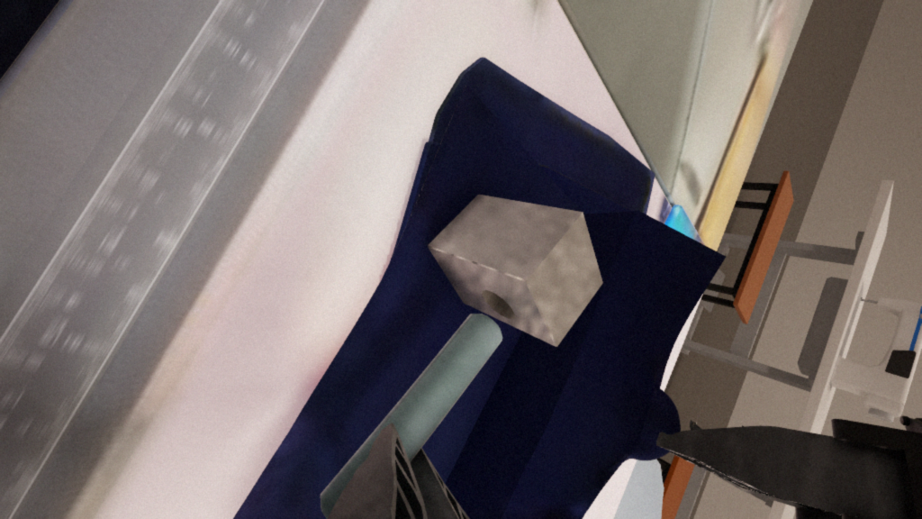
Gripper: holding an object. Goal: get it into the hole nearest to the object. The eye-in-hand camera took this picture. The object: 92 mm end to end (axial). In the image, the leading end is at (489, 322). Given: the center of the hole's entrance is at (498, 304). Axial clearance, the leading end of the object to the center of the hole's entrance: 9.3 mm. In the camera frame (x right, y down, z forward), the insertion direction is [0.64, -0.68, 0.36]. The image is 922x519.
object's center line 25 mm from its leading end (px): (454, 367)
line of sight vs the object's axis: 71.2°
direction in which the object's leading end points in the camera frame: [0.62, -0.68, 0.39]
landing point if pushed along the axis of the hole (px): (502, 307)
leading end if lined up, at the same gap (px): (485, 319)
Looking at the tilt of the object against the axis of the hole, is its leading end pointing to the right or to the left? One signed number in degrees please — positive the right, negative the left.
-0.8
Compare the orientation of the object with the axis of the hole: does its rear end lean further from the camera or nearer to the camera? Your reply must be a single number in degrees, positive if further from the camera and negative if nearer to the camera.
-1.8
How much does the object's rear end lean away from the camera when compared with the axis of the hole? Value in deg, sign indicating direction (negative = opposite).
-1.8
